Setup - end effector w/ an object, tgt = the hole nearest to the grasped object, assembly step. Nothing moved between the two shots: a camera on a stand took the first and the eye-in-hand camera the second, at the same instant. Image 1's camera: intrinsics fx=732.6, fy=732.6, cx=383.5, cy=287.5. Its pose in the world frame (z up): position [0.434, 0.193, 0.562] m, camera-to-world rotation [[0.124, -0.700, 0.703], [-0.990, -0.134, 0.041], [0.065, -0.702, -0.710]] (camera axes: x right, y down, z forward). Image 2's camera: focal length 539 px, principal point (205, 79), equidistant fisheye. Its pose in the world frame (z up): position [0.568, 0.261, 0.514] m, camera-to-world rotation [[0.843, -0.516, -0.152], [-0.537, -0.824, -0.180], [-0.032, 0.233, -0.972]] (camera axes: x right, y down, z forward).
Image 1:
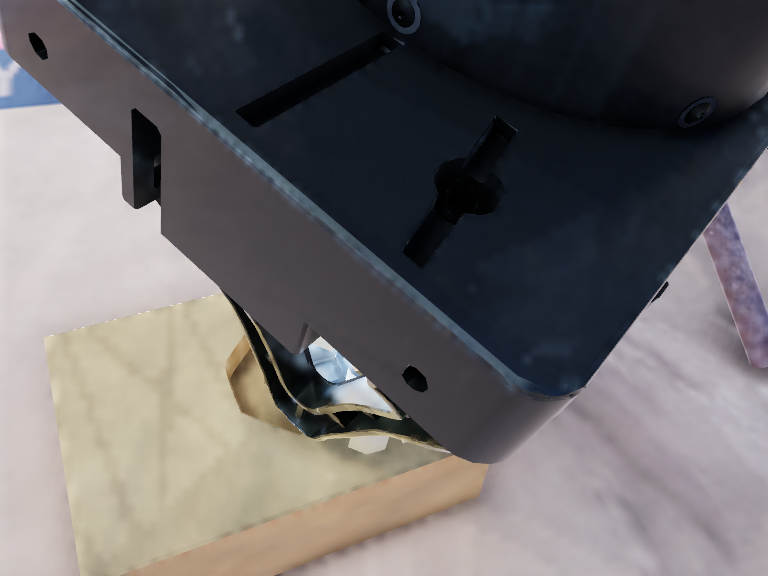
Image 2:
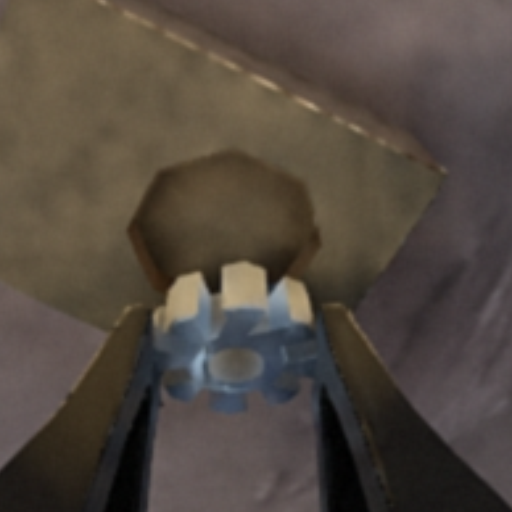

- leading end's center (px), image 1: (366, 389)
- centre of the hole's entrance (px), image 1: (304, 366)
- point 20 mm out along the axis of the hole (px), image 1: (303, 309)
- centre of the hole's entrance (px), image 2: (224, 239)
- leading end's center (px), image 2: (235, 321)
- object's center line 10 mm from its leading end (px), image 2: (235, 359)
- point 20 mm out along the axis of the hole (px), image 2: (224, 302)
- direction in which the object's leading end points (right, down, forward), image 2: [0.03, -0.34, 0.94]
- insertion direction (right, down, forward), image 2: [0.03, -0.23, 0.97]
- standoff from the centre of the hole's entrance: 4.1 mm
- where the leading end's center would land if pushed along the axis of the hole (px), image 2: (234, 309)
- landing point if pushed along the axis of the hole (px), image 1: (365, 400)
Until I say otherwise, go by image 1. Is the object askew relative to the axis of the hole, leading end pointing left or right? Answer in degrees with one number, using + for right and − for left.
-5
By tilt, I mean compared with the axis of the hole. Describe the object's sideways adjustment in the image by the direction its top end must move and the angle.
Left, 5°
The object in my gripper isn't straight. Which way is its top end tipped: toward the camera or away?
Toward the camera.
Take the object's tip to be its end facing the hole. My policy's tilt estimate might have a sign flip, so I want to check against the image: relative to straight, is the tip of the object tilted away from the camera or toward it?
The tip is tilted away from the camera.
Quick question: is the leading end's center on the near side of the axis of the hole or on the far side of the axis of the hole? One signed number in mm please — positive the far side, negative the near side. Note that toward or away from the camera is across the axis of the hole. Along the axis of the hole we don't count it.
-9.4
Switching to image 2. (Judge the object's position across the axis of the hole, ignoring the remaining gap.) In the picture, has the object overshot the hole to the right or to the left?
It has overshot to the right.
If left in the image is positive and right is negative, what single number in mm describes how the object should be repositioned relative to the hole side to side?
+1.8 mm
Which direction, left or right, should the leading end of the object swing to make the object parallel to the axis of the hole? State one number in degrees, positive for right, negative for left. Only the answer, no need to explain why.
0
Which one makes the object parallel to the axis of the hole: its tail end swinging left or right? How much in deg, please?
0°
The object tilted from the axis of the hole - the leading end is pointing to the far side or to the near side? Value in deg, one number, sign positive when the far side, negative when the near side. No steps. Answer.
-6
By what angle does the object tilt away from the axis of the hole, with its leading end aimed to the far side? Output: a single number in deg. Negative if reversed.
-6
